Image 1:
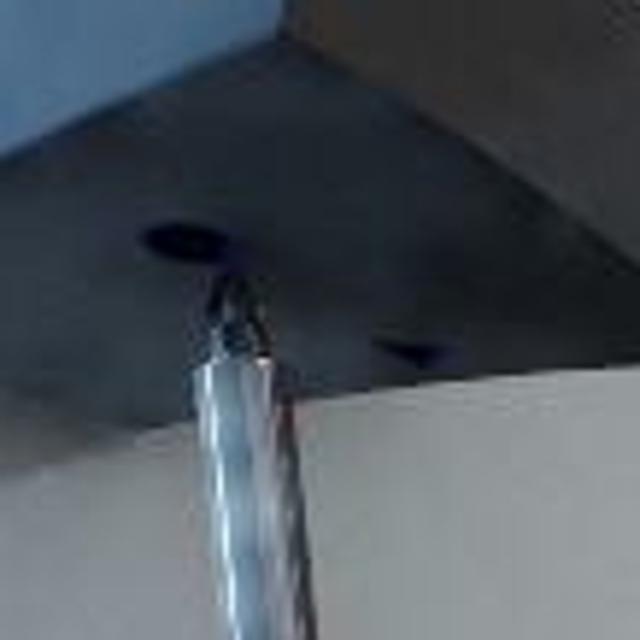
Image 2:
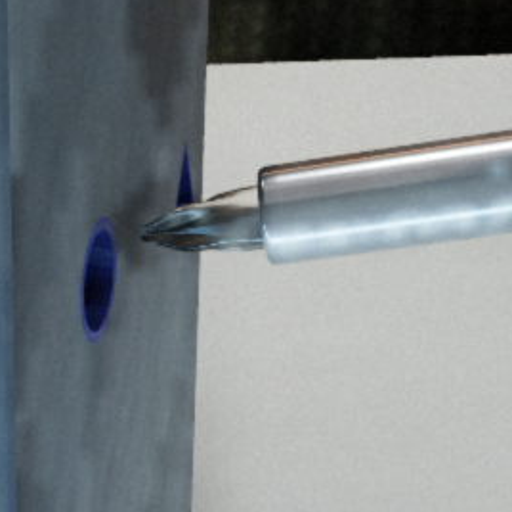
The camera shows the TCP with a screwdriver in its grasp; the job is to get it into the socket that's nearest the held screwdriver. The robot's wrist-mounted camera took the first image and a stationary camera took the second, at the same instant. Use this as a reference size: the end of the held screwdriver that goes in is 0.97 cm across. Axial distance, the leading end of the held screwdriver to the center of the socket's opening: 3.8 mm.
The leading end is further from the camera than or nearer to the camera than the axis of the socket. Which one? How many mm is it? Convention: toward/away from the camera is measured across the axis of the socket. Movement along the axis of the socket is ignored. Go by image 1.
2.6 mm nearer

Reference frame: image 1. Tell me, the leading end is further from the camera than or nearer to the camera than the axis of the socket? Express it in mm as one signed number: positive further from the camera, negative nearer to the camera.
-2.6

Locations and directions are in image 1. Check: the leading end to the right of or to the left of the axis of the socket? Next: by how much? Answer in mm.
4.2 mm right

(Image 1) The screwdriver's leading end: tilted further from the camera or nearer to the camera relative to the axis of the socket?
further

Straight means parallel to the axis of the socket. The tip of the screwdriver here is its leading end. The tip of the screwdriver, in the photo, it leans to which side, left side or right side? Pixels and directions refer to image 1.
left

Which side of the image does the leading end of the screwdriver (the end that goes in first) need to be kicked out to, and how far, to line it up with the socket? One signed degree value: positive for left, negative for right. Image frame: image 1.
-14°
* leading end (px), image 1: (229,271)
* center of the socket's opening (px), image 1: (192,244)
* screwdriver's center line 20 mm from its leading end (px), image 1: (248,432)
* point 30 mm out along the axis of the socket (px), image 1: (151,484)
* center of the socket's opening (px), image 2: (99,280)
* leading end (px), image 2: (141,234)
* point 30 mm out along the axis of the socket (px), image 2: (400,309)
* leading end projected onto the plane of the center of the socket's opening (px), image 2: (104,231)
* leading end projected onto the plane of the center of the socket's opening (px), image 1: (234,242)
